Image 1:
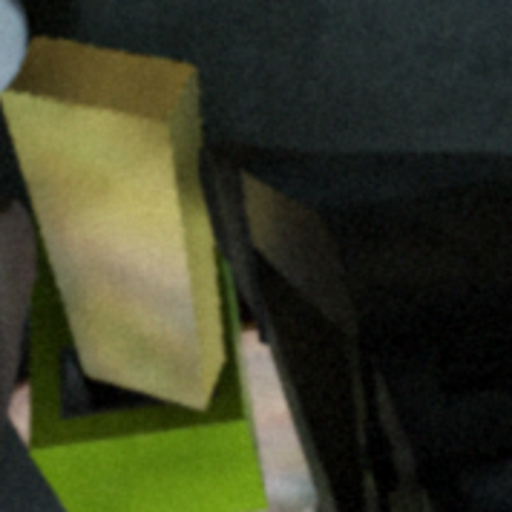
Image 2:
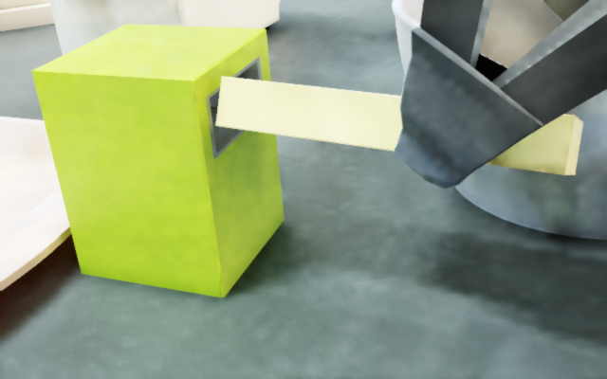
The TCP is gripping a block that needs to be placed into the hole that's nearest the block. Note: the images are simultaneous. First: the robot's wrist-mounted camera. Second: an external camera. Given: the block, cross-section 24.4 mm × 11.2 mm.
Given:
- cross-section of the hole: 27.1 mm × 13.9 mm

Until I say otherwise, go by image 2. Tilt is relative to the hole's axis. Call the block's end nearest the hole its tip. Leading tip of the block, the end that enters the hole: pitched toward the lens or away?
Away
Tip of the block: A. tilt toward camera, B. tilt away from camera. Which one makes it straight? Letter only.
A
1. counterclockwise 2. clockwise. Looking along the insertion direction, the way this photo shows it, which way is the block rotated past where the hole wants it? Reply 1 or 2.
2
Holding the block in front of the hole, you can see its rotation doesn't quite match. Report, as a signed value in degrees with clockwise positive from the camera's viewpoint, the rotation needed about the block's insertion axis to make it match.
-25 degrees
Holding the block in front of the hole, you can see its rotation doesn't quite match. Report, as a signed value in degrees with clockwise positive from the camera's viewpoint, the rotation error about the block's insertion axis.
+25 degrees
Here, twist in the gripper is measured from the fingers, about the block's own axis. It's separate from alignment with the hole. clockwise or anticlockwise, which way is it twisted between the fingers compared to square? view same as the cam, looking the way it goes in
clockwise
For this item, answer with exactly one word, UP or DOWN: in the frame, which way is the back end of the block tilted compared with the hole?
DOWN
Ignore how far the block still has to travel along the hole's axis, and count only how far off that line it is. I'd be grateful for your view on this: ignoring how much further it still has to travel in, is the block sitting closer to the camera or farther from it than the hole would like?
closer
